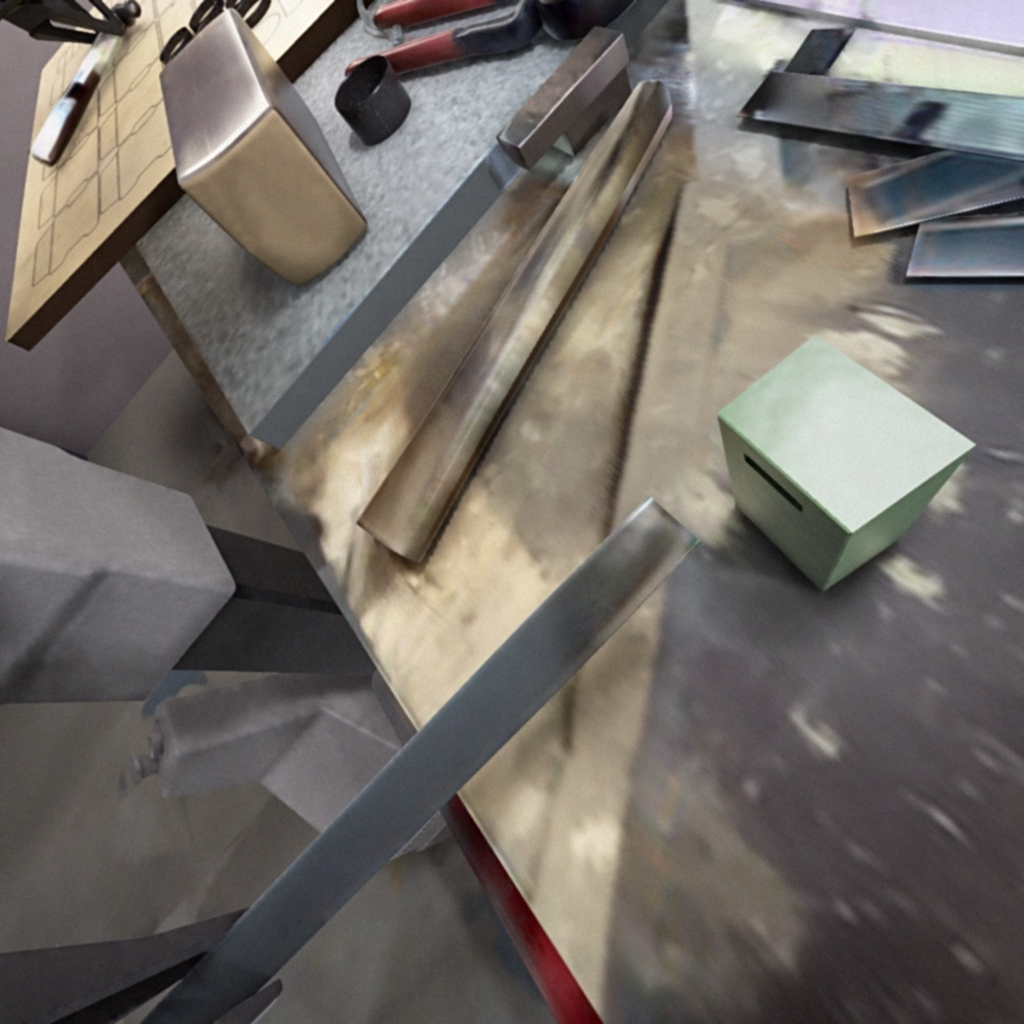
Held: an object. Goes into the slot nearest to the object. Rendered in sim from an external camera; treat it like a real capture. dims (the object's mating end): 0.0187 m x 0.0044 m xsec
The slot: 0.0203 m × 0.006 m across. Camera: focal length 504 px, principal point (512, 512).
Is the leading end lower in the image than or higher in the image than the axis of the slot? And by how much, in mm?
7.6 mm higher
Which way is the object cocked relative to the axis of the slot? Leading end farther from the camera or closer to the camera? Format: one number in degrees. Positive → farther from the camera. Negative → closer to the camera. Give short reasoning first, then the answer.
If it were straight, the object would be seen about 86° from end-on
It's seen about 87° from end-on
Its rear end leans 87 - 86 = 1° farther from the camera, so its leading end points closer to the camera
=> -1
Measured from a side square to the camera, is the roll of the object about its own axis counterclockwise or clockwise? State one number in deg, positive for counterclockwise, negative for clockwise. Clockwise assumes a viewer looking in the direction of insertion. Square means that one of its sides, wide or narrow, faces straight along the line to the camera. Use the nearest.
-6
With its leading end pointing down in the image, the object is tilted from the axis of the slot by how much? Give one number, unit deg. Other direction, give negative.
-8
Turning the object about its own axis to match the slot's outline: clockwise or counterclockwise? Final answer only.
counterclockwise
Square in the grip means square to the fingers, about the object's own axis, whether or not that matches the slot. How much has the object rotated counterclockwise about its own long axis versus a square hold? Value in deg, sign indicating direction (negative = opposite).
-22
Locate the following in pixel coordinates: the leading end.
(674, 518)
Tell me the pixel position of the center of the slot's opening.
(772, 482)
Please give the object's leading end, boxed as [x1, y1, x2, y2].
[648, 495, 702, 543]
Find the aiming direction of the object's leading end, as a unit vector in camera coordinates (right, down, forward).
[0.67, -0.73, -0.15]
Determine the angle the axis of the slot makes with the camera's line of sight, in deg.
77
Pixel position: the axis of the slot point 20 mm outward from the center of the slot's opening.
(707, 530)
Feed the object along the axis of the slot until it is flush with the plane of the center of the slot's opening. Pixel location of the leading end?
(752, 458)
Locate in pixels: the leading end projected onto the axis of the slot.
(693, 541)
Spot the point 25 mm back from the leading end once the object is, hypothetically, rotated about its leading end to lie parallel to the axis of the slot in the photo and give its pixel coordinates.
(599, 576)
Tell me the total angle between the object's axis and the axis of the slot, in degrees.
8
